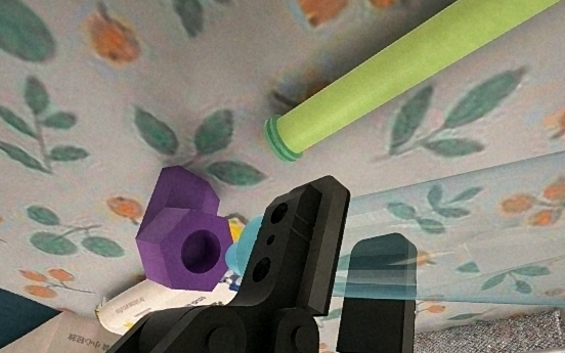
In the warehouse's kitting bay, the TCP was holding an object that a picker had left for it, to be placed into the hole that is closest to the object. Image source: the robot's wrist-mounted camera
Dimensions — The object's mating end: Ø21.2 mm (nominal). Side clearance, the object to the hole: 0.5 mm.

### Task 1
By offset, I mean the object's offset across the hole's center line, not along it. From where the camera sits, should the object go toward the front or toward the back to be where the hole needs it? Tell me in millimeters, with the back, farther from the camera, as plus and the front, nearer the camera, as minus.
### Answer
+3.3 mm
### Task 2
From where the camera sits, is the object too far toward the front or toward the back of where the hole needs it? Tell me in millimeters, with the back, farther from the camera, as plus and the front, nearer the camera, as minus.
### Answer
-3.3 mm
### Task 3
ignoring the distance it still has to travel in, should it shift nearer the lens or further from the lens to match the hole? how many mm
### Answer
further from the lens, 3.3 mm
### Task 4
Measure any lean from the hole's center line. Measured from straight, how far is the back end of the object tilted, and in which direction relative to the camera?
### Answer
5°, toward the camera
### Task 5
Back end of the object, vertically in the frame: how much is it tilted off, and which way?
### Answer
9°, up
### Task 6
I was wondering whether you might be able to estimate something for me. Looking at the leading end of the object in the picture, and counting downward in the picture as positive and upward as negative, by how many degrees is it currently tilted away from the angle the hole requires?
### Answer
+9°
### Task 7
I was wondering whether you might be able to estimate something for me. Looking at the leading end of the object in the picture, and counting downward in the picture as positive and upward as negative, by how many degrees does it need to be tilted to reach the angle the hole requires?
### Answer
-9°
